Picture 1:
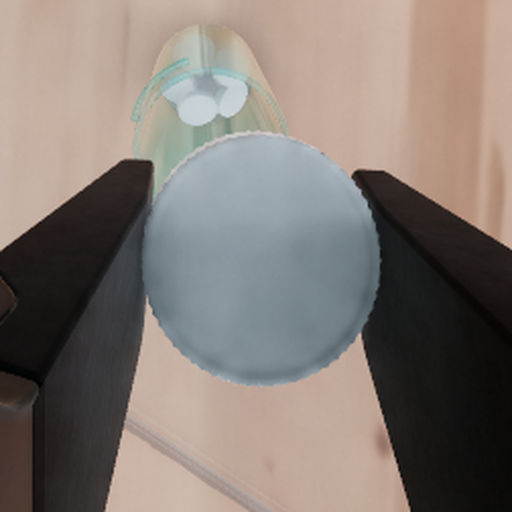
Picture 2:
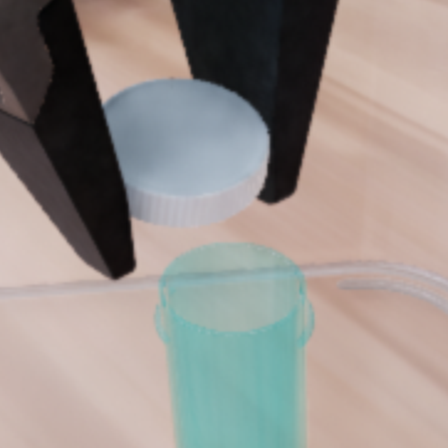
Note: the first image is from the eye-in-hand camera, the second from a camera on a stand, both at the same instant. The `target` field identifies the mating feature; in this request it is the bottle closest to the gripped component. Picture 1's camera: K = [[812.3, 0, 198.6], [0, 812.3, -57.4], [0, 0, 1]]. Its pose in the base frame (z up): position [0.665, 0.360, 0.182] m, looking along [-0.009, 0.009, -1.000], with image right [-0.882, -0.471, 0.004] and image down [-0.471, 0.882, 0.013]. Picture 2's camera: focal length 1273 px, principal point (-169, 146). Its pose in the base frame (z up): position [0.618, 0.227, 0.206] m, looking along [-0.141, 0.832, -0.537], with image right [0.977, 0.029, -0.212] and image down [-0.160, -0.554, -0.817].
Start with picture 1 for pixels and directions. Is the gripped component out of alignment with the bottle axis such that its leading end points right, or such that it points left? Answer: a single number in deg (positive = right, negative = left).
-2
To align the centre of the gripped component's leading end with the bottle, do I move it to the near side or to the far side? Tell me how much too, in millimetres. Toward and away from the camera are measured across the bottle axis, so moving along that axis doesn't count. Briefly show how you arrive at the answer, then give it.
Picture 1: leading end at (256, 246), bottle at (211, 146)
Picture 2: leading end at (175, 165), bottle at (231, 286)
Let g be the gap along the axis, d the offset away from picture 1's camera, and s the offset to the right in picture 1
s ≈ 4.0 mm
In picture 1 it looks 11.6 mm out along the axis: 0.26 g + 0.96 d - 0.06 s = 11.6
In picture 2 it looks 18.5 mm out along the axis: 0.75 g + 0.45 d - 0.48 s = 18.5
Solving: g = 23.7 mm, d = 5.9 mm
Answer: 5.9 mm to the near side
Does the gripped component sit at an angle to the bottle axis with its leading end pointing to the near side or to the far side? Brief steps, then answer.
If it were straight, the gripped component would be seen about 22° from end-on
It's seen about 11° from end-on
Its back end leans 22 - 11 = 11° to the near side, so its leading end points to the far side
Answer: far side
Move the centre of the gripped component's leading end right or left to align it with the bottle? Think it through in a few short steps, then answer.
Leading end at (256, 246), bottle at (211, 146)
Gap along the axis ≈ 23.5 mm
Pushed straight on, it lands at (244, 184)
Its miss has a component of 27.5 px right
Scale that way ≈ 6.91 px/mm
Offset = 27.5 / 6.91 = 4.0 mm
Answer: left
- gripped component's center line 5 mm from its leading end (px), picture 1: (260, 255)
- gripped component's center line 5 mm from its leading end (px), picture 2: (177, 141)
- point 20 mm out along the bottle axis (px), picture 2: (225, 186)
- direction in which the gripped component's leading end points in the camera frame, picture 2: [0.13, 0.72, 0.68]
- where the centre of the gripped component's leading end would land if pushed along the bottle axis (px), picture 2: (185, 281)
